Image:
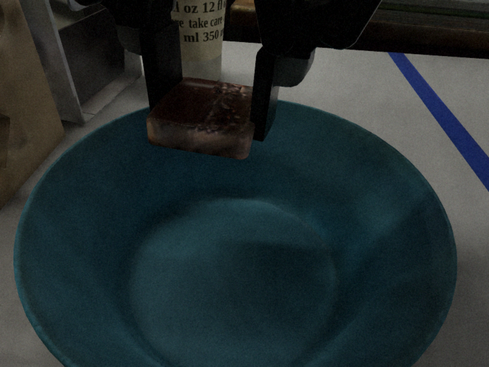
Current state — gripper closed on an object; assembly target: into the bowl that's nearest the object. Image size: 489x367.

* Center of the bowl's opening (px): (241, 188)
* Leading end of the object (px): (208, 128)
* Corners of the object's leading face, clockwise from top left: (178, 102), (260, 113), (247, 162), (144, 146)
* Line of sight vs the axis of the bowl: 48 degrees
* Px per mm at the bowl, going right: 2.3
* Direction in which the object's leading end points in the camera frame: [-0.08, 0.79, 0.61]
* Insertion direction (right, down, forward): [-0.05, 0.75, 0.66]
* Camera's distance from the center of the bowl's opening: 14.7 cm
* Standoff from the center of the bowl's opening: 13 mm
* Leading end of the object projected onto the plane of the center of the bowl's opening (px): (209, 151)
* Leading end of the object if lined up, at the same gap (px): (242, 165)

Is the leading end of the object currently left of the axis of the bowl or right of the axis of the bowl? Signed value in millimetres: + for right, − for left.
-15

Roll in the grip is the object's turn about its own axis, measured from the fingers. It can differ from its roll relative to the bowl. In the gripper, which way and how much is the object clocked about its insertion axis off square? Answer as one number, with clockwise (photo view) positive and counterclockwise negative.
-9°

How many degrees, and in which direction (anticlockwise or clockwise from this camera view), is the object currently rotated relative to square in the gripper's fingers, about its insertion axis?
9°, anticlockwise

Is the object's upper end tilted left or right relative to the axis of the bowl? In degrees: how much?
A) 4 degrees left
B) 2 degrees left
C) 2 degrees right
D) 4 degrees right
C

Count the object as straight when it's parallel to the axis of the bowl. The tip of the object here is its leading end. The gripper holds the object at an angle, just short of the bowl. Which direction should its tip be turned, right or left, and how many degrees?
Right, 2 degrees

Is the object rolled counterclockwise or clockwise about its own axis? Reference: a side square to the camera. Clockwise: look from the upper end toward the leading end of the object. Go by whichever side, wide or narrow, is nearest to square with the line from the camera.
Clockwise

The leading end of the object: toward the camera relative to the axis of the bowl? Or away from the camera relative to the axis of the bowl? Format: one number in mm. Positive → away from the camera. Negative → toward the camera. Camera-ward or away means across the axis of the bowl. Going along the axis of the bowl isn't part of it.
28

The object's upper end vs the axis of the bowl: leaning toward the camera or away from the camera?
Away

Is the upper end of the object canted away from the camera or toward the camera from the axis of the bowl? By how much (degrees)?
Away, 4 degrees
